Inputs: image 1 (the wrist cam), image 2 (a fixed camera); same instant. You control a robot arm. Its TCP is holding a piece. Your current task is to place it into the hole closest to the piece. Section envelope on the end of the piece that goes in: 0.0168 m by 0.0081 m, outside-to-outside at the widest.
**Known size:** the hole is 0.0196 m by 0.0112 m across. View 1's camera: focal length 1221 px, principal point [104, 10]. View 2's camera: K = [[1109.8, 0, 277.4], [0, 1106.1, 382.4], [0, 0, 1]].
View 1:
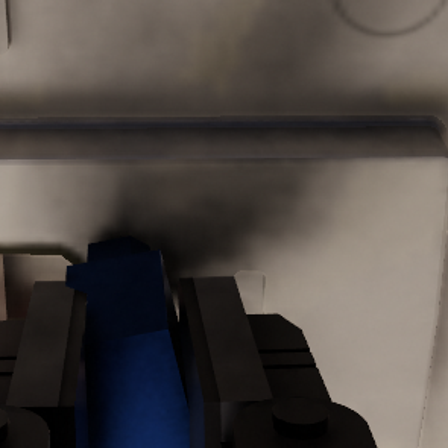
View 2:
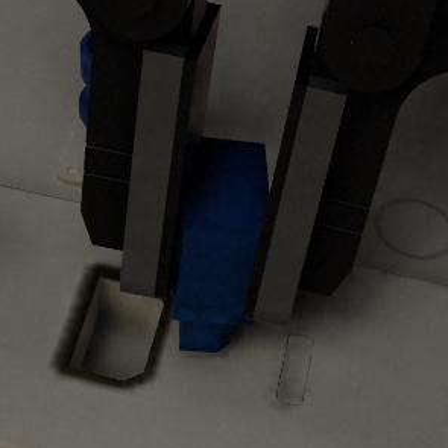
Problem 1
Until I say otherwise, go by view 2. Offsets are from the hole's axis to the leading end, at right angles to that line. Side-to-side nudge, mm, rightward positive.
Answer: -13 mm
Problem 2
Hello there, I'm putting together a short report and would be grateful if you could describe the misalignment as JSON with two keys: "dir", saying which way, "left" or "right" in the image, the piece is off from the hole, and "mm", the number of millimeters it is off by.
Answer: {"dir": "right", "mm": 13}
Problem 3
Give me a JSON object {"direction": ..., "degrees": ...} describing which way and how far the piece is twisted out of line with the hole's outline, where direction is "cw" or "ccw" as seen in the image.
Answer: {"direction": "ccw", "degrees": 12.3}
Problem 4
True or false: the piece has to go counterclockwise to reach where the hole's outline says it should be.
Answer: False.
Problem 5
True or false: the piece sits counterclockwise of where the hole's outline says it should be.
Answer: True.
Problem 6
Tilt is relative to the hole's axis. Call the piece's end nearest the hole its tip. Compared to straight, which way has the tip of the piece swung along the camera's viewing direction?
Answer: Toward the camera
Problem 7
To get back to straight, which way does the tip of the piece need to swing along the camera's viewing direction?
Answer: Away from the camera
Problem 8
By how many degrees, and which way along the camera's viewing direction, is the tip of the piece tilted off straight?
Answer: 5.3° toward the camera
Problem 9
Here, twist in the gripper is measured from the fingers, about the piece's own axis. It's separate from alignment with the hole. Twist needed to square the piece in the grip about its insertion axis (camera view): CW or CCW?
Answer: CW
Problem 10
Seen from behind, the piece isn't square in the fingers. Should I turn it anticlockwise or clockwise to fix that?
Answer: clockwise
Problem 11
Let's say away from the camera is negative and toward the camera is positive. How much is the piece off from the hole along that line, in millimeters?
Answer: -3 mm
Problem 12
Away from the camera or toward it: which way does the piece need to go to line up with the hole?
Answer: toward
